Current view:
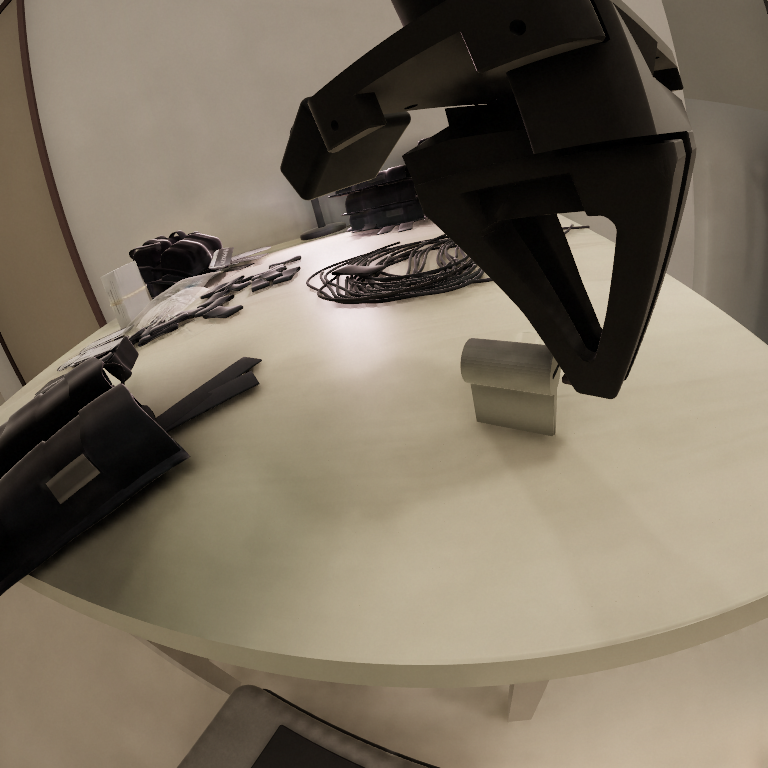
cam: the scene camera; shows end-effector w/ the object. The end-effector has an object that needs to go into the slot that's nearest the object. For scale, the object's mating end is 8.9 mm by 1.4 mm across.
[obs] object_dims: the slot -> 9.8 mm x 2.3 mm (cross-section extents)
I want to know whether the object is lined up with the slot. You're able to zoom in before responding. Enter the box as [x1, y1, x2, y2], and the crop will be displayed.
[520, 310, 620, 410]
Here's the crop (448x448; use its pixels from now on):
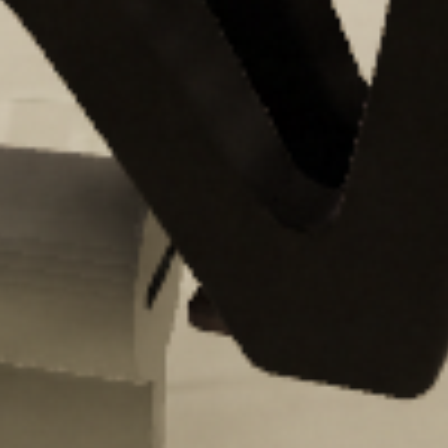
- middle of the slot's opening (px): (161, 273)
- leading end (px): (200, 289)
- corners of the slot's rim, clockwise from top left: (175, 229), (175, 254), (145, 319), (145, 293)
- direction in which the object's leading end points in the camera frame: [-0.63, -0.16, 0.76]
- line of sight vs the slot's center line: 78°
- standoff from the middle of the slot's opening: 3.7 mm
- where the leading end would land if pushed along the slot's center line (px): (155, 283)

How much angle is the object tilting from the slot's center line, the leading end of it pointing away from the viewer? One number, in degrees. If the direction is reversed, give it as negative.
13
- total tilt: 13°
